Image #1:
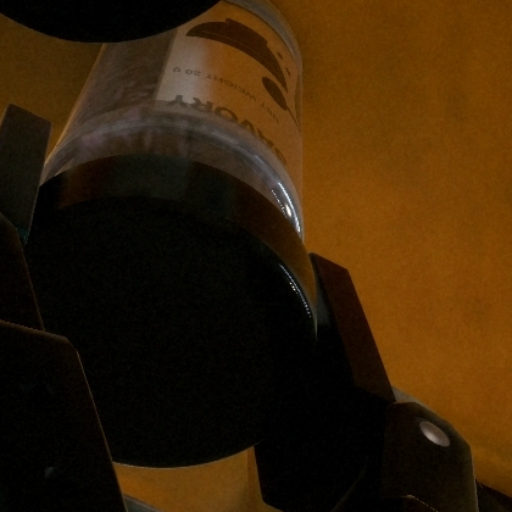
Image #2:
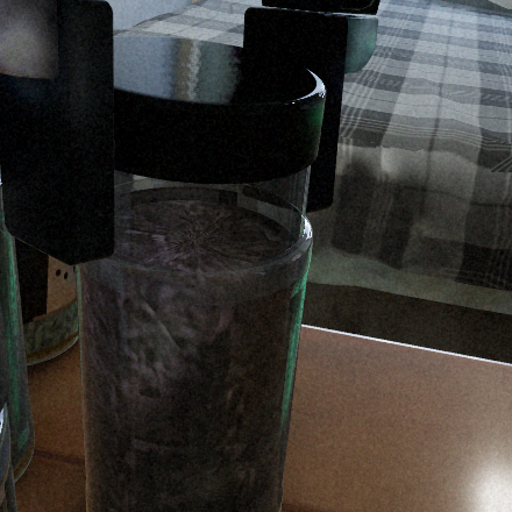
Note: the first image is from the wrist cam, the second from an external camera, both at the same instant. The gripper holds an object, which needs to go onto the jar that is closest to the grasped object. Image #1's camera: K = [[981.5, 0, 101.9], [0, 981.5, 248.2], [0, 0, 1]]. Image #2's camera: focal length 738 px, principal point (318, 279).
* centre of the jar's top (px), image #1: (159, 250)
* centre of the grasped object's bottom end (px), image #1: (152, 294)
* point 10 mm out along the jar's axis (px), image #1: (151, 286)
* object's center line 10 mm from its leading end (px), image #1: (143, 339)
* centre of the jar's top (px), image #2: (195, 216)
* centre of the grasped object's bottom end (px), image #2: (190, 135)
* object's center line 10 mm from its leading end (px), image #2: (194, 78)
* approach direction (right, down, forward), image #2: [-0.11, 0.87, 0.48]
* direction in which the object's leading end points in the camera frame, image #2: [-0.15, 0.87, 0.47]
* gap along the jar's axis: 15 mm
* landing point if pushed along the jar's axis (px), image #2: (188, 213)
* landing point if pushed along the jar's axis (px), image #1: (164, 240)
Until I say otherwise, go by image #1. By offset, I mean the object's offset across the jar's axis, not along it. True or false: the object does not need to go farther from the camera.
False
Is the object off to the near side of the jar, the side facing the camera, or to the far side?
near
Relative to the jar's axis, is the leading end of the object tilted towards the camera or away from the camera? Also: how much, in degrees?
towards, 2°
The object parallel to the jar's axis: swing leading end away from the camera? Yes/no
yes
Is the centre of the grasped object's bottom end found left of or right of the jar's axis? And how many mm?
0 mm
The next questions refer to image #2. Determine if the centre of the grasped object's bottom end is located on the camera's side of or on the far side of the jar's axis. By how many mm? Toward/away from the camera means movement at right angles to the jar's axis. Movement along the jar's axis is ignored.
far side, 1 mm
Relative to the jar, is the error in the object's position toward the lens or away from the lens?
Away from the lens
